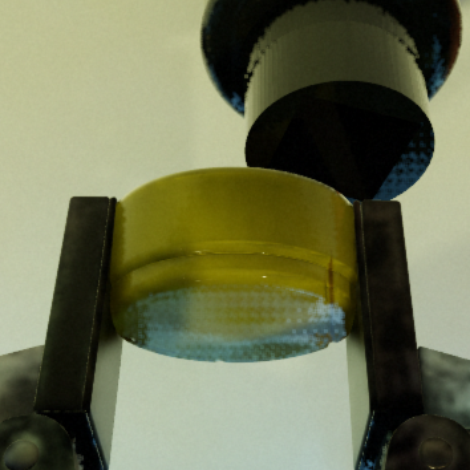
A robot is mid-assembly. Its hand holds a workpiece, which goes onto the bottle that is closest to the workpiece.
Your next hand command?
Tilt the workpiece's tail end 13.4° towards the camera, pivoting on its leading end. Move the workpiece 17.8 mm right. Then push it straight on.
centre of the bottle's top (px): (339, 151)
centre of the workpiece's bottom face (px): (234, 227)
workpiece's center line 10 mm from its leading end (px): (234, 284)
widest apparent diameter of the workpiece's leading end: 247 px
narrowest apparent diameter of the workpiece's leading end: 107 px
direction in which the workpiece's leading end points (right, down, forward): [-0.01, -0.91, 0.42]
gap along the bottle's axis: 15.3 mm
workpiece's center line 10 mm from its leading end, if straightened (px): (234, 277)
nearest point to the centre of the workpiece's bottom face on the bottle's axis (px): (344, 220)
